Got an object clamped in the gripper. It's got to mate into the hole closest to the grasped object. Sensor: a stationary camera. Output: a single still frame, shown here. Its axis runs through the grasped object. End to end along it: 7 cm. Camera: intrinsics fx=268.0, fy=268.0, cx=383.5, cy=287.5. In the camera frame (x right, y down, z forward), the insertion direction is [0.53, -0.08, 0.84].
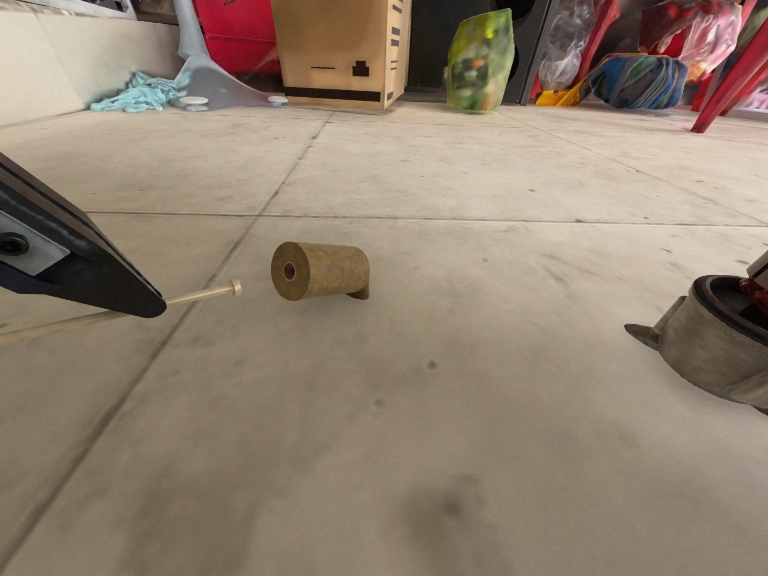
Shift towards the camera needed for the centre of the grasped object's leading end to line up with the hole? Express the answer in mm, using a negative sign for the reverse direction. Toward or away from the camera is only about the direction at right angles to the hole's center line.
6.4
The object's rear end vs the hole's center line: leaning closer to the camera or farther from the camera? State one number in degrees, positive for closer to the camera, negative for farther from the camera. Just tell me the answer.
-13
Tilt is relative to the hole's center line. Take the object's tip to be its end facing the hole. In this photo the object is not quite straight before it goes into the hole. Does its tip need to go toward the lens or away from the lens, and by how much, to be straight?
Away from the lens, 13°
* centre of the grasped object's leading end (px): (240,285)
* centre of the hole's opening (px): (289,271)
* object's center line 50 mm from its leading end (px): (83,321)
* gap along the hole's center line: 22.9 mm
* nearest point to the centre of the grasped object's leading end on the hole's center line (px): (247,273)
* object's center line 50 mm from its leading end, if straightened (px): (79,298)
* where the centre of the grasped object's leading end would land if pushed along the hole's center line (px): (282,282)
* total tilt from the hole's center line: 16°
